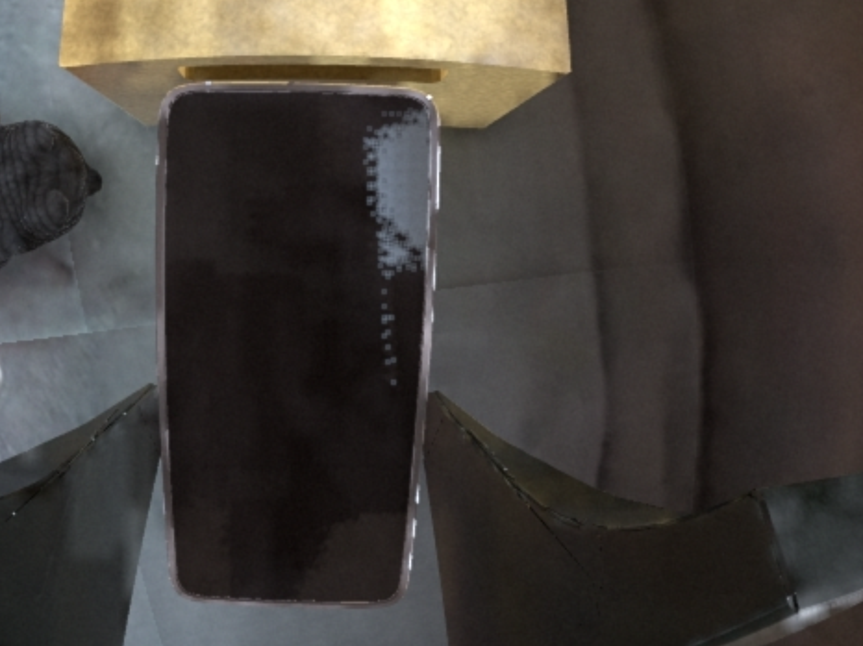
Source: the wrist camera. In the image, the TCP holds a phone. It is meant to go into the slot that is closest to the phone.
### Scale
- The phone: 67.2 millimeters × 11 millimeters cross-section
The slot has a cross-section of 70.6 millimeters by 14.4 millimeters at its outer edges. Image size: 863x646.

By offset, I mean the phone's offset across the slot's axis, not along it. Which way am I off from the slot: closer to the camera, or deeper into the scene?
Closer to the camera.
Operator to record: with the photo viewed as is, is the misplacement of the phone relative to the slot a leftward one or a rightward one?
Leftward
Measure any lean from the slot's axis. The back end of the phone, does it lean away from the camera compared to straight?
Yes
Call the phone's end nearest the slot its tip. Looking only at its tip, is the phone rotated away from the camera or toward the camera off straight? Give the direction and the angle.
Toward the camera, 3°
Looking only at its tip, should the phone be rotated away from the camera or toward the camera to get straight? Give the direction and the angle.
Away from the camera, 3°
